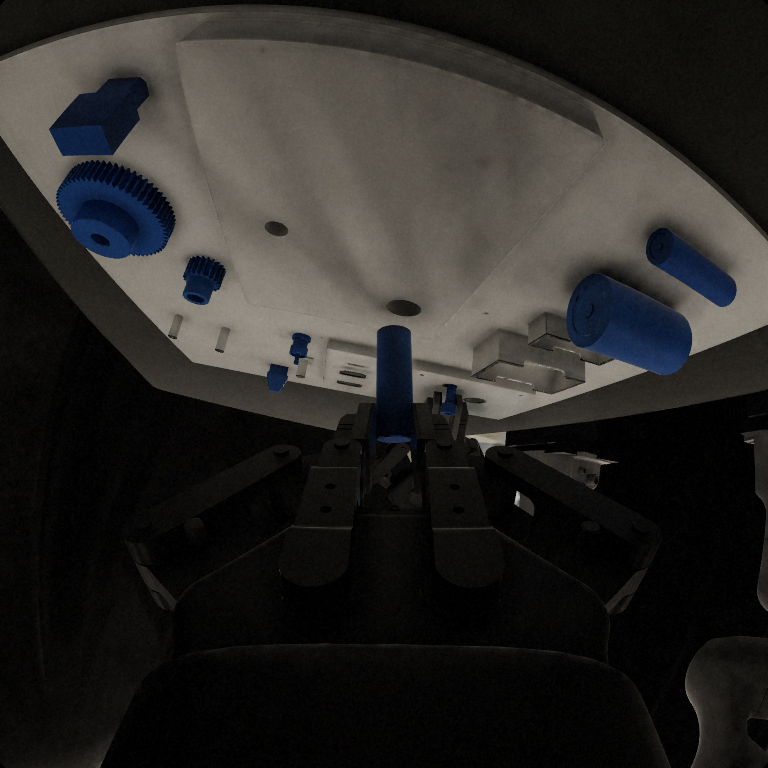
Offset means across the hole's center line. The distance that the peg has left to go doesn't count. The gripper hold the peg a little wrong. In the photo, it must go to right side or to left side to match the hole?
Right side
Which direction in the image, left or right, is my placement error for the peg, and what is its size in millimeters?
Left, 3.0 mm
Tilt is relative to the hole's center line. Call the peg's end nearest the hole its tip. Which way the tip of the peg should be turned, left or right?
It should be turned to the right.
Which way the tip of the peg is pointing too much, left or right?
It points too much to the left.
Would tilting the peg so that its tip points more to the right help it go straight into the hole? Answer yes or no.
yes
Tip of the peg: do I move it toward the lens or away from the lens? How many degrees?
Toward the lens, 4°
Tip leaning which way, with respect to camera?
Away from the camera.
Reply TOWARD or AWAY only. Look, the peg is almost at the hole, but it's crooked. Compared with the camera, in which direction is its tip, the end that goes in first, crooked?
AWAY
